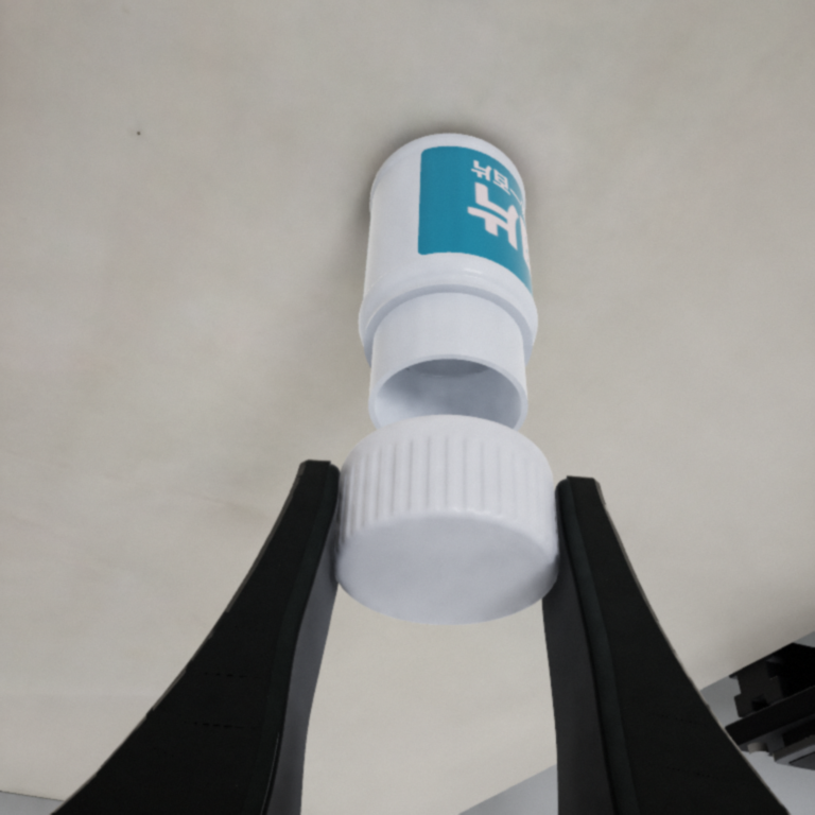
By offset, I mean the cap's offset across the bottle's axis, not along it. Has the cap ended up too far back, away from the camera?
No
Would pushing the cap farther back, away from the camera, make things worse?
No
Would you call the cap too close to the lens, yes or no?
Yes
